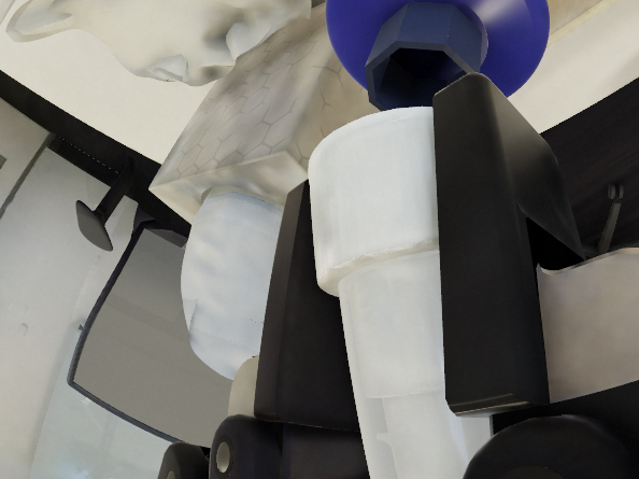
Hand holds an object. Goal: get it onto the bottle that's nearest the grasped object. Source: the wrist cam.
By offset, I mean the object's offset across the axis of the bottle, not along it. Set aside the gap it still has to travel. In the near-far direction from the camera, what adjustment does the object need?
Move it farther from the camera.

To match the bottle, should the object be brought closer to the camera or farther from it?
Farther

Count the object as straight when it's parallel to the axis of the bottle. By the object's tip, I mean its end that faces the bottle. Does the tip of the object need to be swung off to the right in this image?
Yes.

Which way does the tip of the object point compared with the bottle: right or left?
Left

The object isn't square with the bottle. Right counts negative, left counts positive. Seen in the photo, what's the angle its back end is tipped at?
-19°

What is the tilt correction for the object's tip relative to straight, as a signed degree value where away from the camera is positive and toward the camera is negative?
+7°

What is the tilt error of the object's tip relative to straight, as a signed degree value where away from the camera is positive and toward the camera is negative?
-7°
